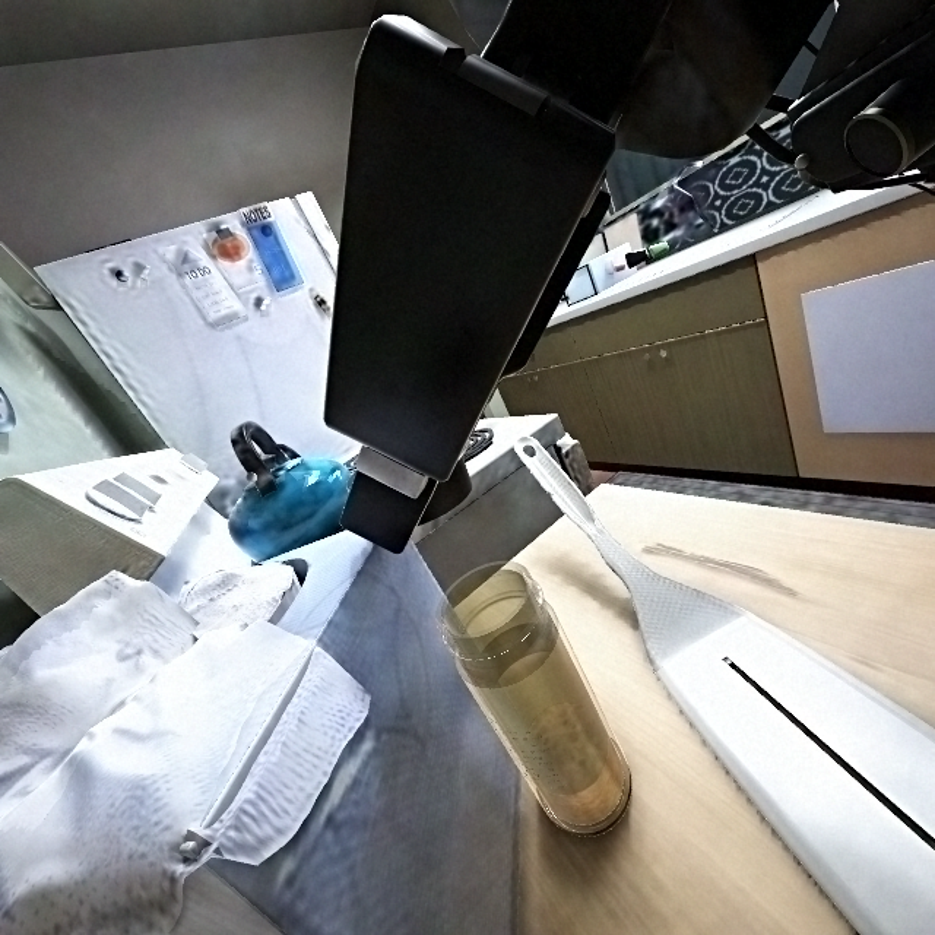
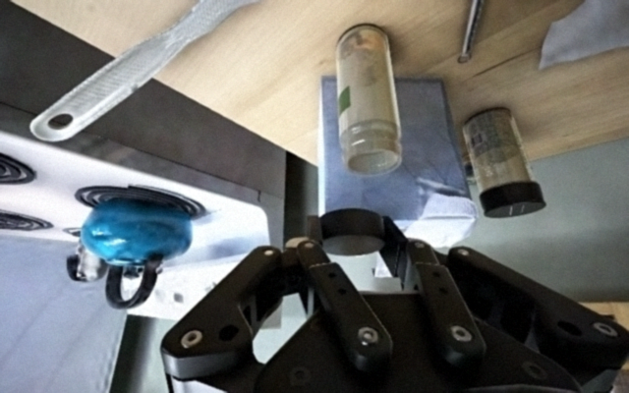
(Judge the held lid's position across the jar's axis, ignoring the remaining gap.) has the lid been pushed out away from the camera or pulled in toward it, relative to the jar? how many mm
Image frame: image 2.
pushed out away from the camera, 8.2 mm
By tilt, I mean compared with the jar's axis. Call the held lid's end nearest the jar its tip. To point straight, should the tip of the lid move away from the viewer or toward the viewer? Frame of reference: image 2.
toward
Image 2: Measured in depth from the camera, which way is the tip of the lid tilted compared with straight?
Away from the camera
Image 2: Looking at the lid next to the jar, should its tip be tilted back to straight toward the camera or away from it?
Its tip should be tilted back toward the camera.
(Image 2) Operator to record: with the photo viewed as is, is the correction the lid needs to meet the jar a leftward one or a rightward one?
Rightward
